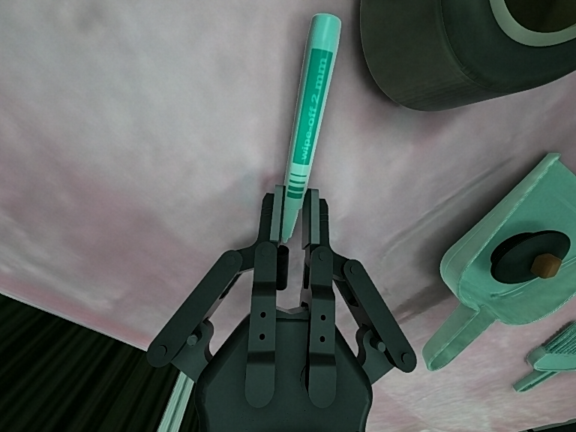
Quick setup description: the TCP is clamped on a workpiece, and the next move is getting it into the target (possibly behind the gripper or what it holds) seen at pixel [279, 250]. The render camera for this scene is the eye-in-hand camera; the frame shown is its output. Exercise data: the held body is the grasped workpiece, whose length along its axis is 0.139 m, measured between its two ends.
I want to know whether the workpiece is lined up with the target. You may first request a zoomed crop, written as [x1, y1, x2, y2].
[220, 180, 320, 280]
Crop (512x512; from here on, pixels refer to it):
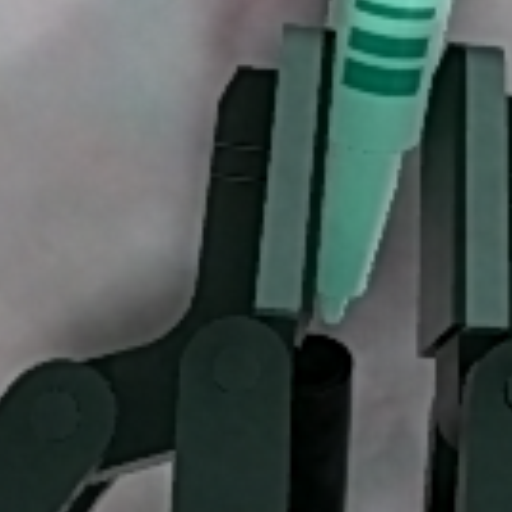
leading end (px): (330, 320)
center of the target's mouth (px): (305, 361)
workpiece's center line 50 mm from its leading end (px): (382, 44)
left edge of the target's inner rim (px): (269, 362)
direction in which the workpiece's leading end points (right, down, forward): [-0.16, 0.85, 0.51]
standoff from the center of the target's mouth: 7 mm
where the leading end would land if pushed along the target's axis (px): (330, 352)
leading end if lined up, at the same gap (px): (305, 330)
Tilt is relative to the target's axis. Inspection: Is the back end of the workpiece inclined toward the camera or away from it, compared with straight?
The back end is inclined 3° toward the camera.
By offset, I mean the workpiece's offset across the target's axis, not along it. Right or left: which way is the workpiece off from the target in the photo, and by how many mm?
Right, 4 mm
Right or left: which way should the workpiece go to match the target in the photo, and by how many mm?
Left, 4 mm
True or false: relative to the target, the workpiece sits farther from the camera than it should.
True
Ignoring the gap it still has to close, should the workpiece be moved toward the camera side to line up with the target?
Yes
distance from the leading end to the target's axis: 5 mm
